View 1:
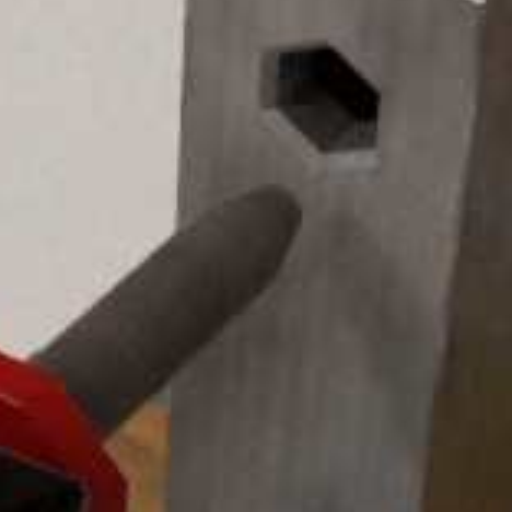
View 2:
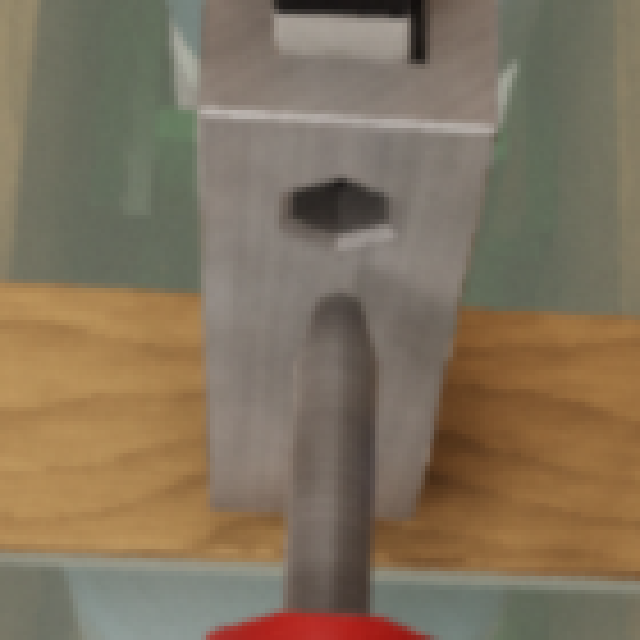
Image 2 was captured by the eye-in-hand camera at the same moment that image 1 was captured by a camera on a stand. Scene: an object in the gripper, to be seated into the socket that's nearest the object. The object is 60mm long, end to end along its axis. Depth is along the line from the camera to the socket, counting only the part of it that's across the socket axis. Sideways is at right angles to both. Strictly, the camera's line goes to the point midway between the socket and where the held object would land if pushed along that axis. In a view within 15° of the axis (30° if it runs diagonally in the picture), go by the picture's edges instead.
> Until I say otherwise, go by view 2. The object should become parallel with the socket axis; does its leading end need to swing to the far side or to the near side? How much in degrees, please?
1 deg to the near side
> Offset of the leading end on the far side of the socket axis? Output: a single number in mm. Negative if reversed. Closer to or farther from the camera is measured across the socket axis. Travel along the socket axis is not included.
4.7
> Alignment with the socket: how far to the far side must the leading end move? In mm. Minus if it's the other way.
-4.7
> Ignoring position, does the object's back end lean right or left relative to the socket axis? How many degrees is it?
0 deg
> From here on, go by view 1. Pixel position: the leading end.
(280, 206)
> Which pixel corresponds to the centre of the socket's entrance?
(320, 106)
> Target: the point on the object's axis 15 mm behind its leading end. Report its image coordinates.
(134, 340)
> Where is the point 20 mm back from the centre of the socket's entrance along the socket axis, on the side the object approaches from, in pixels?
(127, 281)
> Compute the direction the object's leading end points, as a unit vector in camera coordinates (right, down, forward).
[0.42, -0.49, 0.76]
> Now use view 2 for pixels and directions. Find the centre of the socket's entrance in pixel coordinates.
(339, 215)
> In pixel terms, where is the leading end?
(338, 302)
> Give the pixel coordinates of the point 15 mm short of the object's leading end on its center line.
(331, 491)
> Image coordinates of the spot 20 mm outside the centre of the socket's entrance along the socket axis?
(330, 471)
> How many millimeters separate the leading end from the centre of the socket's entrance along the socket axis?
4.5 mm
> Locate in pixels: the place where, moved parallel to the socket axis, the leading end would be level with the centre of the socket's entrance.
(340, 248)
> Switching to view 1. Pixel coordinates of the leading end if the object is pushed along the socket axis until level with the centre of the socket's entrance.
(320, 169)
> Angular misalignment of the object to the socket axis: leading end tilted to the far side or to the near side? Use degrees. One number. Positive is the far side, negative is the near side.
0
